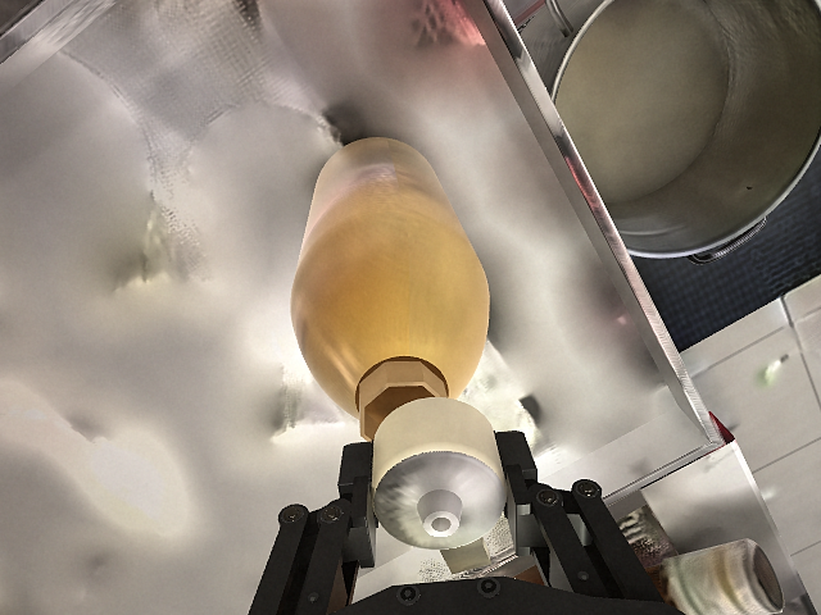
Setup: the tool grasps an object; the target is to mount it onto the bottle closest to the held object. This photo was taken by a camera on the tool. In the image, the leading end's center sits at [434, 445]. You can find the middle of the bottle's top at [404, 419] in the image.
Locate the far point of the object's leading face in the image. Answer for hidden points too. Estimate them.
[442, 492]
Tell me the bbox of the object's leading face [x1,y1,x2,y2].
[373, 394, 496, 492]
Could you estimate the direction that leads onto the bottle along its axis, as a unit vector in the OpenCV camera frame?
[-0.10, -0.43, 0.90]
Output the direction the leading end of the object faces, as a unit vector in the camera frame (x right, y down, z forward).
[-0.01, -0.43, 0.90]
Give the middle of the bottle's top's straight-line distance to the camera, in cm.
19.7 cm
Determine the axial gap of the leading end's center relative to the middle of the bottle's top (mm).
18.8 mm
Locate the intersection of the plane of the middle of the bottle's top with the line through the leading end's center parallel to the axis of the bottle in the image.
[426, 409]
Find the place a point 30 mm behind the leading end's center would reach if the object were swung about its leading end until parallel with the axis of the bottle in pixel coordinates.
[450, 521]
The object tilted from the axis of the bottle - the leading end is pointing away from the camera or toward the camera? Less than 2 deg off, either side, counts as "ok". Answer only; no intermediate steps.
ok
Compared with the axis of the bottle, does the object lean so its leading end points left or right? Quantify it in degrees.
right, 5 deg
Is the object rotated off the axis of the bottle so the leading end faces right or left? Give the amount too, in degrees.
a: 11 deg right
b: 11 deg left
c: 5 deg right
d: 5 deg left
c
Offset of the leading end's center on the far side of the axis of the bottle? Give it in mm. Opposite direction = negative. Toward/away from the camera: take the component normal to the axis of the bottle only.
-2.6
